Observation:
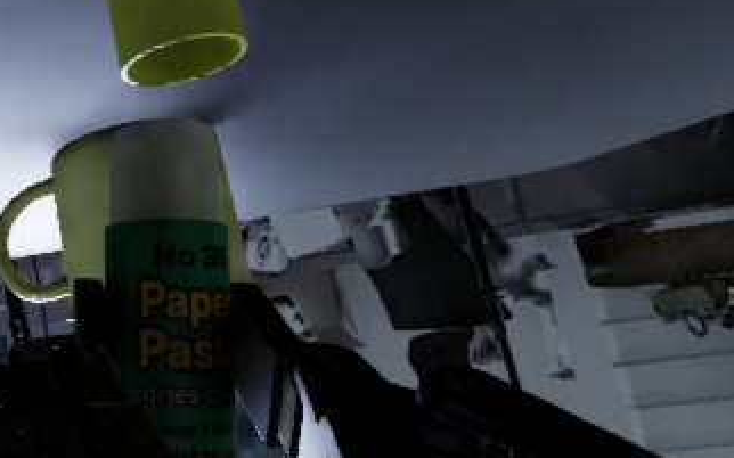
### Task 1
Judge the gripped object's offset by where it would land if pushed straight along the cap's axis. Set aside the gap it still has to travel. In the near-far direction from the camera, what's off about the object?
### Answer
It's too far from the camera.
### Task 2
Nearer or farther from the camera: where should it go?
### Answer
nearer
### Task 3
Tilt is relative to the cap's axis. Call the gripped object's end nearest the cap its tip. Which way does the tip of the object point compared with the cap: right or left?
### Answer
Right
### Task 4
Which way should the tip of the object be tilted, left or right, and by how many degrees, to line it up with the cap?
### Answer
Left, 9 degrees
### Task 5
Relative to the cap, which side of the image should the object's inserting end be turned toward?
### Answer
Left
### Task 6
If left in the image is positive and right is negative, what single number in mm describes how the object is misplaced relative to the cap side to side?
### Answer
+8.2 mm
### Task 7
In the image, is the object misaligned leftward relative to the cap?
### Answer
Yes
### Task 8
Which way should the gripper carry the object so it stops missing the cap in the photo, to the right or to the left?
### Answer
It should carry it to the right.
